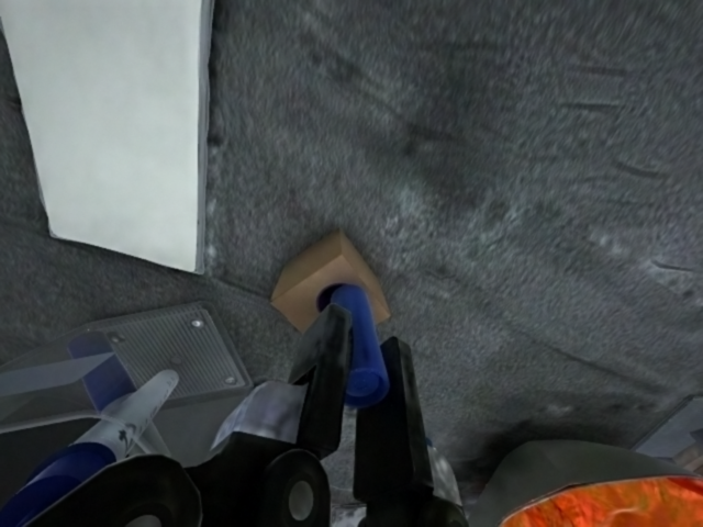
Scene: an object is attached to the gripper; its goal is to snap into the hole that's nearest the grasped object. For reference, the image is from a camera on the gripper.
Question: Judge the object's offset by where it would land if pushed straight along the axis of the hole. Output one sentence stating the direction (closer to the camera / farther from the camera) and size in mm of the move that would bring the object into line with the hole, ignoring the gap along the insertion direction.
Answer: Move it 2.6 mm farther from the camera.

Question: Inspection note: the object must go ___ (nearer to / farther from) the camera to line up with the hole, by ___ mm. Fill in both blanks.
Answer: Farther from, 2.6 mm

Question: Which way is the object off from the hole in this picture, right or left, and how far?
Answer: Right, 4.5 mm

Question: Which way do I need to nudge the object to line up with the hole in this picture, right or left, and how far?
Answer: Left, 4.5 mm
